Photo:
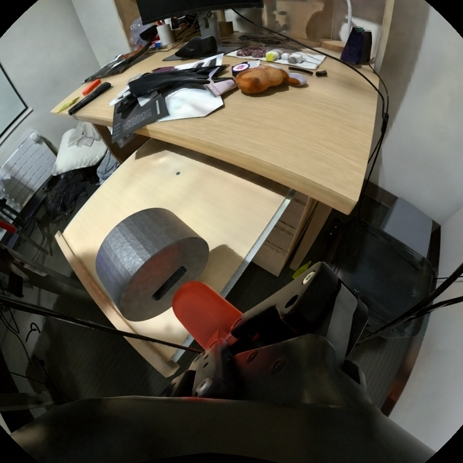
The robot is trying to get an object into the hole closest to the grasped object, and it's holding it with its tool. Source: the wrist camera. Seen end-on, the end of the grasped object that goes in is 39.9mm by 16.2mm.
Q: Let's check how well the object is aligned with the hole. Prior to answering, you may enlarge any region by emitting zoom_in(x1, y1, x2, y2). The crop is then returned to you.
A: zoom_in(130, 220, 240, 330)
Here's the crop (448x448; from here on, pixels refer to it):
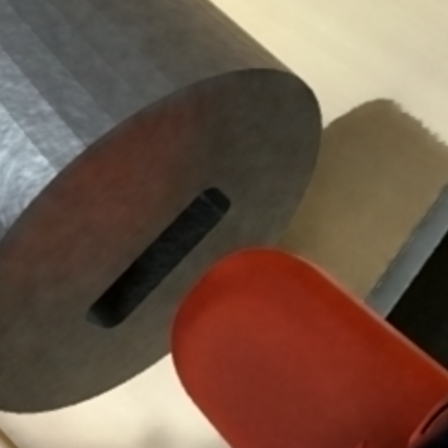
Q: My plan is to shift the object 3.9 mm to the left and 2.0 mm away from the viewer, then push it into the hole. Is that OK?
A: Not yet. Twist the object 8° clockwise, as seen from its rear end. Then make that move, and push it straight in.
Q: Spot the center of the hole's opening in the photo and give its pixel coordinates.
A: [159, 260]
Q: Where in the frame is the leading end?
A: [207, 284]
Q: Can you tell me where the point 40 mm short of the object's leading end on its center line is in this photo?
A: [342, 418]
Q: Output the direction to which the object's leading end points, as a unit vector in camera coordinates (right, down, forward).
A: [-0.73, -0.56, 0.40]
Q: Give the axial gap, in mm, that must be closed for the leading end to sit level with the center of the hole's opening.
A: 12.7 mm
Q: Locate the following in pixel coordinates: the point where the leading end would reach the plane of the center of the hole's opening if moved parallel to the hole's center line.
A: [169, 245]
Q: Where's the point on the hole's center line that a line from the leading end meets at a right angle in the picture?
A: [196, 299]
